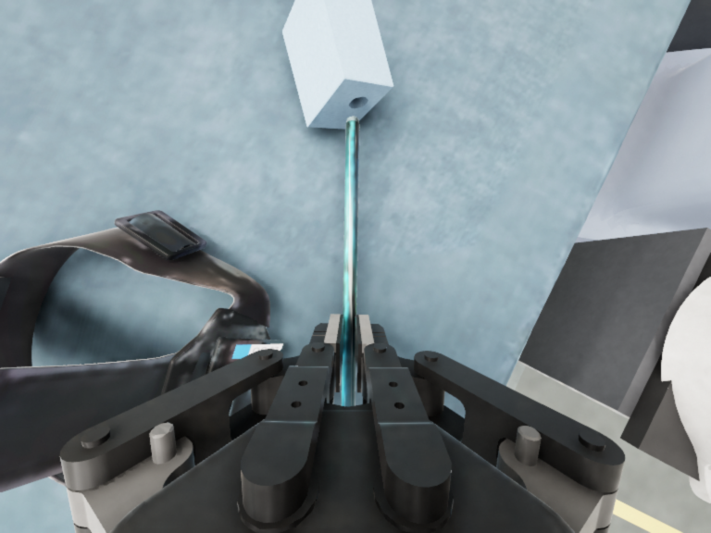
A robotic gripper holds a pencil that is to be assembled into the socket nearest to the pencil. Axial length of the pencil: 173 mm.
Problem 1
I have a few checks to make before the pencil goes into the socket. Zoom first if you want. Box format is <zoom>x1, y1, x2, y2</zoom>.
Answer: <zoom>290, 90, 400, 200</zoom>
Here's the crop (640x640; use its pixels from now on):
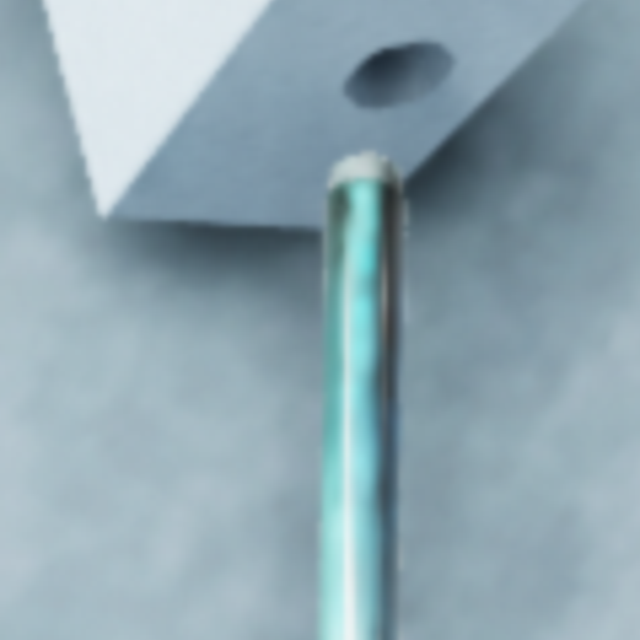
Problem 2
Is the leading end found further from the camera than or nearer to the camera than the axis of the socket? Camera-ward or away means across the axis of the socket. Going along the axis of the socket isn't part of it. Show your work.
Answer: Leading end at (366, 167), socket at (399, 76)
Gap along the axis ≈ 8.5 mm
Pushed straight in, it lands at (343, 78)
Its miss has a component of 15.9 px nearer to the camera
Scale that way ≈ 5.69 px/mm
Offset = 15.9 / 5.69 = 2.8 mm
=> nearer
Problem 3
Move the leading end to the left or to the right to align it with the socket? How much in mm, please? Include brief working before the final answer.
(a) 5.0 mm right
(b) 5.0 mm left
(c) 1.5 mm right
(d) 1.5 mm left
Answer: Leading end at (366, 167), socket at (399, 76)
Gap along the axis ≈ 8.5 mm
Pushed straight in, it lands at (343, 78)
Its miss has a component of 54.5 px to the left
Scale that way ≈ 10.88 px/mm
Offset = 54.5 / 10.88 = 5.0 mm
=> a
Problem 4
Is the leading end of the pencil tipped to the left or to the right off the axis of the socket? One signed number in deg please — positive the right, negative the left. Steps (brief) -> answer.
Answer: Leading end at (366, 167)
30 mm back along its center line: (361, 490)
If it were straight, that would be at (448, 481)
The difference has a component of 86.3 px to the left
At about 10.89 px/mm, that's 86.3 / 10.89 = 7.9 mm
Its rear end leans asin(7.9 / 30) = 15° that way, so its leading end points to the right
=> 15
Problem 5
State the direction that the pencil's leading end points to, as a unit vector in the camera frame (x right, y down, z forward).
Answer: [0.02, -1.00, 0.01]
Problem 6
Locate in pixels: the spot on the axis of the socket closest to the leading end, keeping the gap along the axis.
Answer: (421, 163)
